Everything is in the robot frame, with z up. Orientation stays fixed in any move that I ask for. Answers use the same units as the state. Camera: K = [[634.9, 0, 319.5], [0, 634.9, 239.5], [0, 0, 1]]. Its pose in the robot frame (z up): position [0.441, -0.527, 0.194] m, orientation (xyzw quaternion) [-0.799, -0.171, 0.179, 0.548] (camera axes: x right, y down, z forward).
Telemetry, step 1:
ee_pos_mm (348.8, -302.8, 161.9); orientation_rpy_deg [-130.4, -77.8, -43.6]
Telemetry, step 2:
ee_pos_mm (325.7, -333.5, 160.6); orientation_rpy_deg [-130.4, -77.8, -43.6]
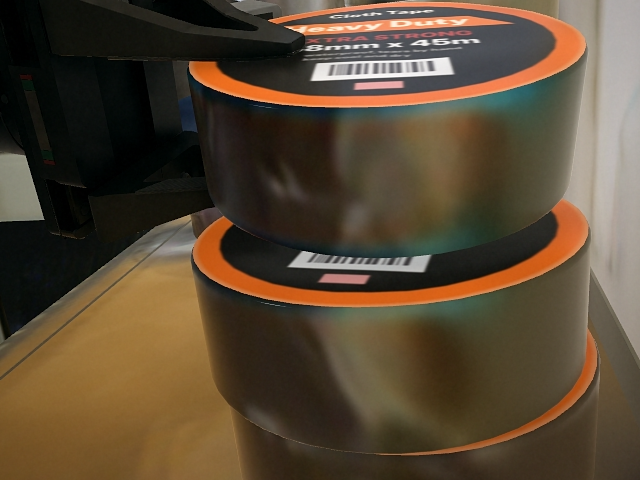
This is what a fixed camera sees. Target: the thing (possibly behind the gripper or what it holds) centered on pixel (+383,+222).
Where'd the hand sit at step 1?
(348.8, -302.8, 161.9)

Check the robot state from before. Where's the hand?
(325.7, -333.5, 160.6)

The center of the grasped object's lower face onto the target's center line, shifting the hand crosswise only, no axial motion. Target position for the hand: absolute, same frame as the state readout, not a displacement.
(334.0, -355.9, 160.6)
